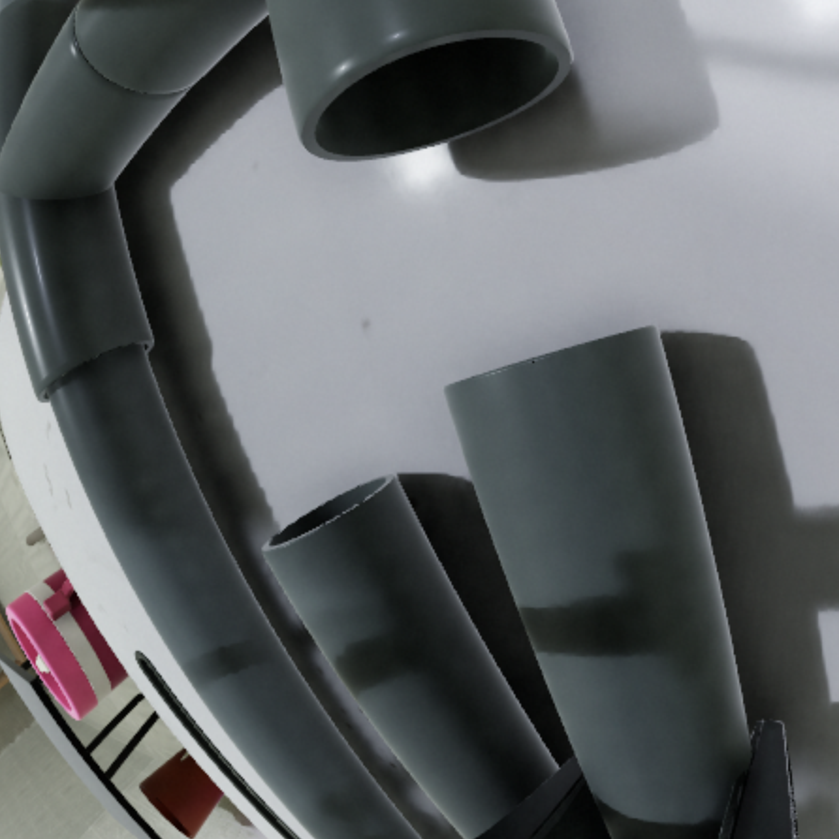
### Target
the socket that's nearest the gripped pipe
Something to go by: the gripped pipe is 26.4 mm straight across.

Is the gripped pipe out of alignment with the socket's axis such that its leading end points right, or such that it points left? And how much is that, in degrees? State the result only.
1° right
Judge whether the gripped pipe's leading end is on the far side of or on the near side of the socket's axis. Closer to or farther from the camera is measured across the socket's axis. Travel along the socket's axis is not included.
far side
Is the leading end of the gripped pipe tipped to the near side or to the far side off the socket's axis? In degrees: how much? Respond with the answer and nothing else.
5° to the far side
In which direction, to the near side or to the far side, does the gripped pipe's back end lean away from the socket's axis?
near side
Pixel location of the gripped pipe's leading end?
(548, 353)
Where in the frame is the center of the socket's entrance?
(437, 100)
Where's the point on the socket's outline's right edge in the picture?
(555, 67)
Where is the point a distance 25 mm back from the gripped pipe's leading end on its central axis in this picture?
(604, 544)
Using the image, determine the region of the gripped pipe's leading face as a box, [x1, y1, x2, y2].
[441, 323, 655, 387]
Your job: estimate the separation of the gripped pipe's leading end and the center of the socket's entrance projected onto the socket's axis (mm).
33
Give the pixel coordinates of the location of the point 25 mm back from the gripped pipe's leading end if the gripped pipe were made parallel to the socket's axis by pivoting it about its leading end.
(607, 537)
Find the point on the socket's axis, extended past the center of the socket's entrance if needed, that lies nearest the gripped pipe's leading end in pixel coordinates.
(521, 364)
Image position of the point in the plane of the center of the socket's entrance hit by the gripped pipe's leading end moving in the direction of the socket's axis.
(467, 99)
